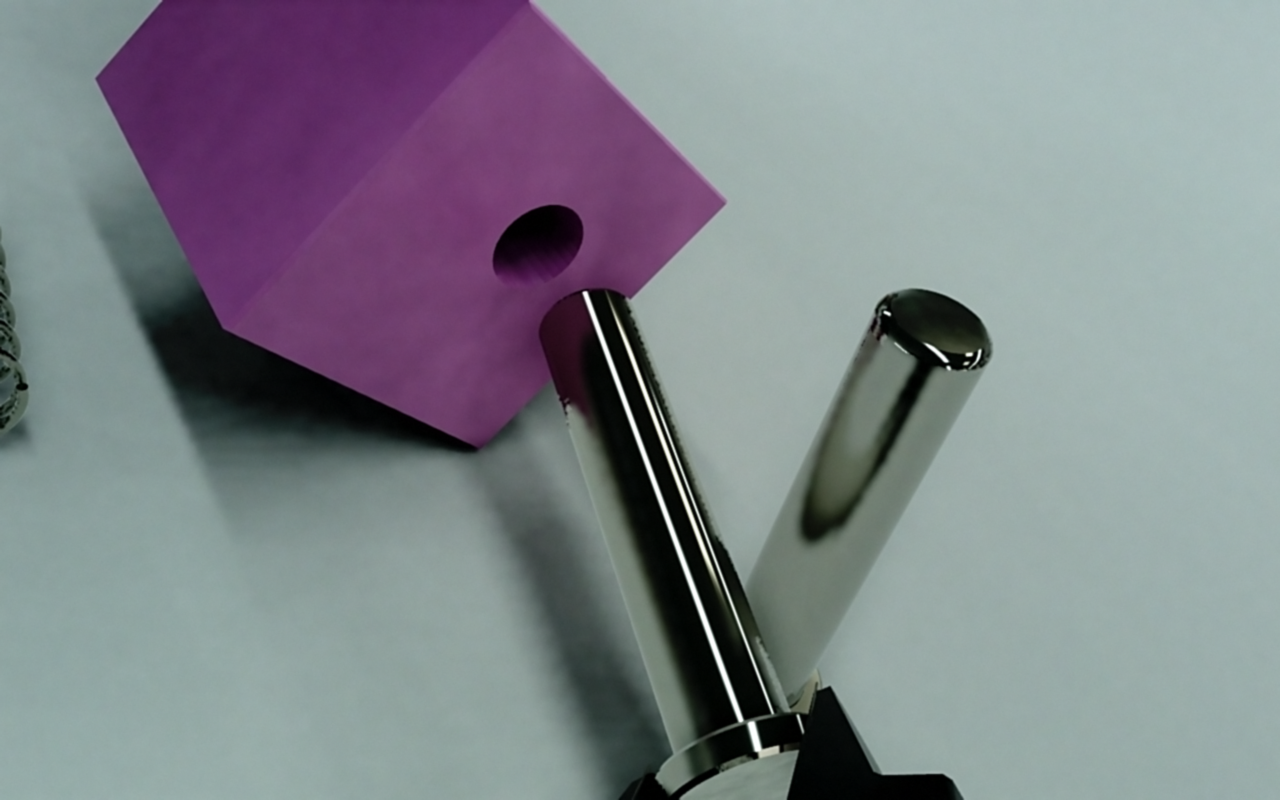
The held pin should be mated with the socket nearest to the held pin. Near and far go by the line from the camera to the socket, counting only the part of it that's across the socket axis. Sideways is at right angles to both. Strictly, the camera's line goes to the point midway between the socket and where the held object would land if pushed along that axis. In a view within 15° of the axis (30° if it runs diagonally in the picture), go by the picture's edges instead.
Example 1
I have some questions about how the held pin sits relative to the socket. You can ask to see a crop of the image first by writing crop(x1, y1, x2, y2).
crop(410, 80, 900, 570)
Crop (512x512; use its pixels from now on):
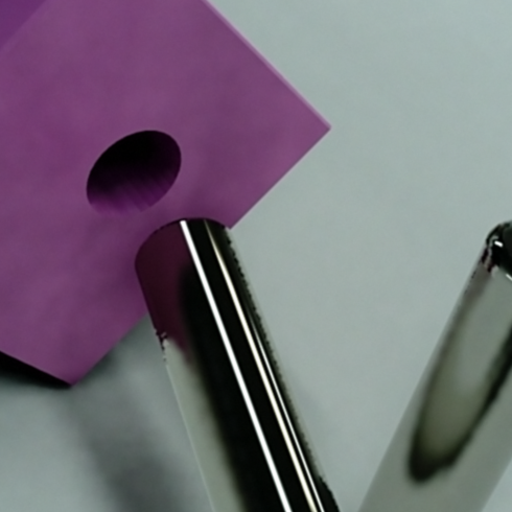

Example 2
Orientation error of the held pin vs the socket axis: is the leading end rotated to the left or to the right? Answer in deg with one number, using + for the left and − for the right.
-14.4

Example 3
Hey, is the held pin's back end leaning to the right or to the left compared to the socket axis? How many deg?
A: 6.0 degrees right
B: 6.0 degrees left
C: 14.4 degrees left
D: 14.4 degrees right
C

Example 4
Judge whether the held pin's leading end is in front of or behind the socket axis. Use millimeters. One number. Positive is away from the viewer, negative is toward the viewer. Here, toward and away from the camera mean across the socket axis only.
2.3

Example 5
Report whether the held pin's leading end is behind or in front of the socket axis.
Behind
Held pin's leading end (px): [182, 247]
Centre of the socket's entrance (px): [134, 175]
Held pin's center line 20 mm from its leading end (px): [232, 389]
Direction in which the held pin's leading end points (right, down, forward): [-0.29, -0.78, 0.56]
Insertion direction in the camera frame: [-0.51, -0.65, 0.56]
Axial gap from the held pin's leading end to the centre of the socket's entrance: 11.0 mm
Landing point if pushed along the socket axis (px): [137, 189]
